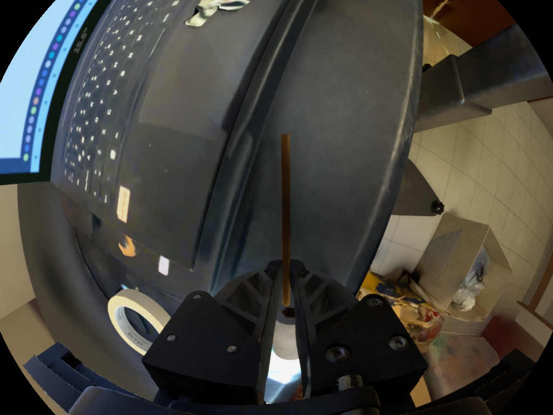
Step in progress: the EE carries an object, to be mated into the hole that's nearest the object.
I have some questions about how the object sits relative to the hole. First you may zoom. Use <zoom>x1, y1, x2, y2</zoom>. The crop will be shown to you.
<zoom>230, 240, 330, 340</zoom>
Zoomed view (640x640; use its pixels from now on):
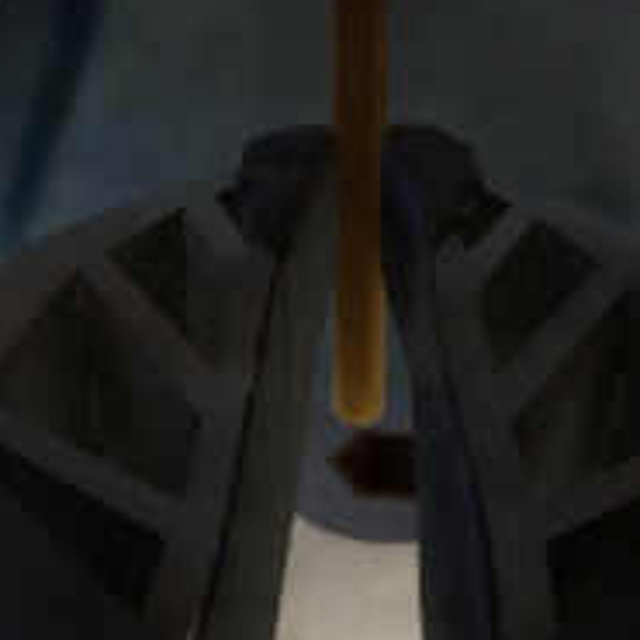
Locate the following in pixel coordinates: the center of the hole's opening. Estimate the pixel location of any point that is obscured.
[393, 464]
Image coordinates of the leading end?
[358, 411]
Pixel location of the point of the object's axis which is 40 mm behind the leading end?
[359, 29]
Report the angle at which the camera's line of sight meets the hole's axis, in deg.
51.1°
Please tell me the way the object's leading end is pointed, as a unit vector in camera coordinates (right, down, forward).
[0.02, 0.98, 0.17]
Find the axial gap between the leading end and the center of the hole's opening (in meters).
0.0081 m
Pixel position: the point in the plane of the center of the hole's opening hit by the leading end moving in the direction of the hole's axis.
[358, 474]
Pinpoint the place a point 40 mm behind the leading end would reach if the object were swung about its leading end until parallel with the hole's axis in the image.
[360, 29]
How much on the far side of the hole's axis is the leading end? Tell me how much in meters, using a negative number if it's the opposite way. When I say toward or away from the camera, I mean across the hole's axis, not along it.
-0.0017
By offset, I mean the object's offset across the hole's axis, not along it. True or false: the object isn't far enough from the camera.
True
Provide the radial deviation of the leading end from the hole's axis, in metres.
0.0038 m
